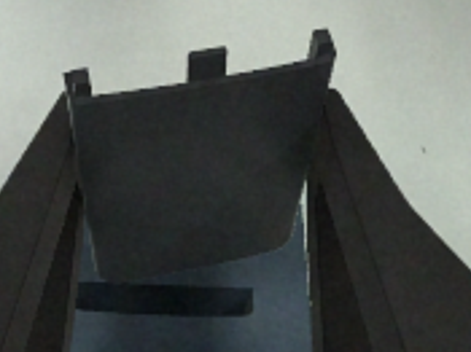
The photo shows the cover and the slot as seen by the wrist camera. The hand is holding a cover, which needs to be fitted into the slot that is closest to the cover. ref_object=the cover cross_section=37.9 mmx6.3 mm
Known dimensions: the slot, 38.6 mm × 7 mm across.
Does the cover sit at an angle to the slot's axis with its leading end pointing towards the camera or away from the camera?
Away
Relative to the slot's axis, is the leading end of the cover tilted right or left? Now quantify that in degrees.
4° right
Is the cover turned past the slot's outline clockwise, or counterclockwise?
counterclockwise
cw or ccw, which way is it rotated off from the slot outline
ccw
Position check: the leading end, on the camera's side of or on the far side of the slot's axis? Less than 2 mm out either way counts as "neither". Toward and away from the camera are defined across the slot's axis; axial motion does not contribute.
Far side
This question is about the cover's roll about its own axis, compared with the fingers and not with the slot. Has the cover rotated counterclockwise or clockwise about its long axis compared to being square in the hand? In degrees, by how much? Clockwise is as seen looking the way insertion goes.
14° counterclockwise
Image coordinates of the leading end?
[194, 257]
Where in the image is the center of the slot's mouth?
[160, 299]
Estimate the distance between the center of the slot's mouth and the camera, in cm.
18.7 cm
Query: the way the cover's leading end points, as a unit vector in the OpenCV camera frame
[-0.05, 0.51, 0.86]
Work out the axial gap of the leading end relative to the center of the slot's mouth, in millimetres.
15.4
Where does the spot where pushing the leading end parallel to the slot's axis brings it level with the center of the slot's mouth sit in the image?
[186, 292]
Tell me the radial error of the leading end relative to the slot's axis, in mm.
5.7
